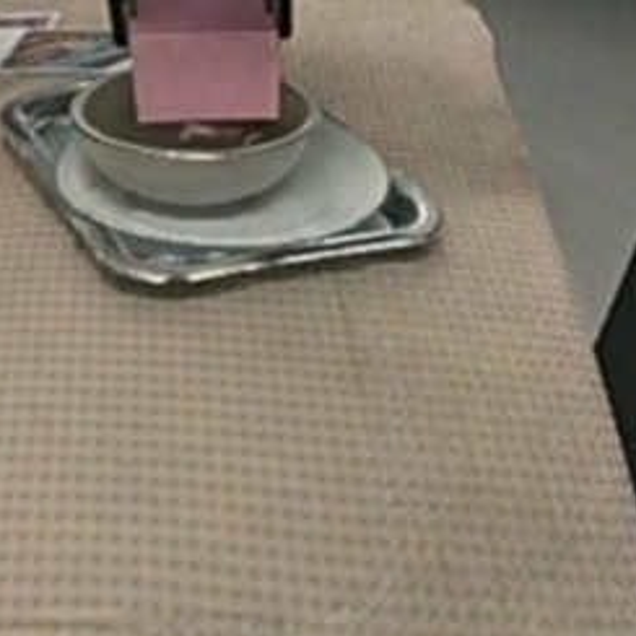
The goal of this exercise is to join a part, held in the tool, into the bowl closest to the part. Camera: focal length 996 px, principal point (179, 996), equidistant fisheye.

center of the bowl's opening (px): (194, 102)
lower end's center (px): (206, 94)
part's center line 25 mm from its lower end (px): (203, 57)
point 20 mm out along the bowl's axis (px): (194, 73)
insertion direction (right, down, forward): [0.01, 0.22, 0.98]
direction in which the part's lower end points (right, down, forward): [0.06, 0.21, 0.98]
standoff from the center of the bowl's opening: 0.56 cm
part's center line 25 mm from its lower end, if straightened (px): (206, 57)
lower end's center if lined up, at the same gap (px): (194, 94)
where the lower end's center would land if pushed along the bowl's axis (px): (205, 102)
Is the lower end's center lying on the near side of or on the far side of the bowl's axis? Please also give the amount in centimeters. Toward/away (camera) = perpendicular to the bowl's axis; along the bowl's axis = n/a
Unclear from this view: somewhere between 1.00 cm to the near side and 0.60 cm to the far side. A closer look or another angle would help.
